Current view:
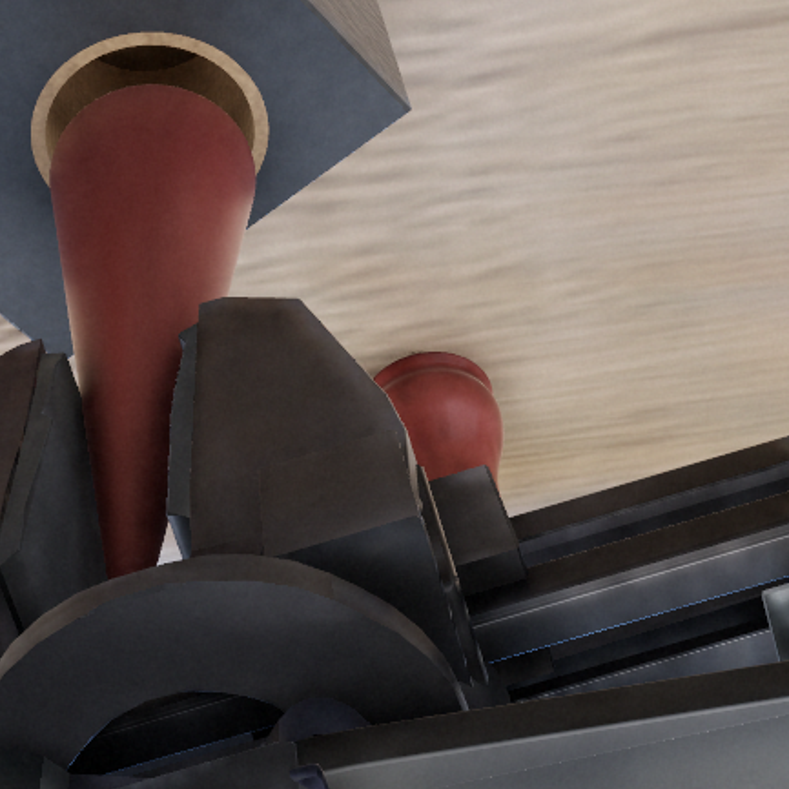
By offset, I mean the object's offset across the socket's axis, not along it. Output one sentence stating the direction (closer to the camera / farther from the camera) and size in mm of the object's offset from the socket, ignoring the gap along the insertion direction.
The object is 3.0 mm farther from the camera.
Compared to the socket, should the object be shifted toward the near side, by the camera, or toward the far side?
Toward the near side, 3.0 mm.
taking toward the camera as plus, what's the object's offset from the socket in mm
-3.0 mm
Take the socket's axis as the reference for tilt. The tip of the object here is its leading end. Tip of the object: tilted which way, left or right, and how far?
2° to the right
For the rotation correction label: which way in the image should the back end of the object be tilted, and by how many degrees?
Right, 2°
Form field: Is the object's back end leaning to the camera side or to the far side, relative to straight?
The back end leans 11° to the camera side.
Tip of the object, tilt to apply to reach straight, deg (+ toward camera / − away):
11°
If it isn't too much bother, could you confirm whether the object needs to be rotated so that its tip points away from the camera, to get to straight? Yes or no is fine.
No
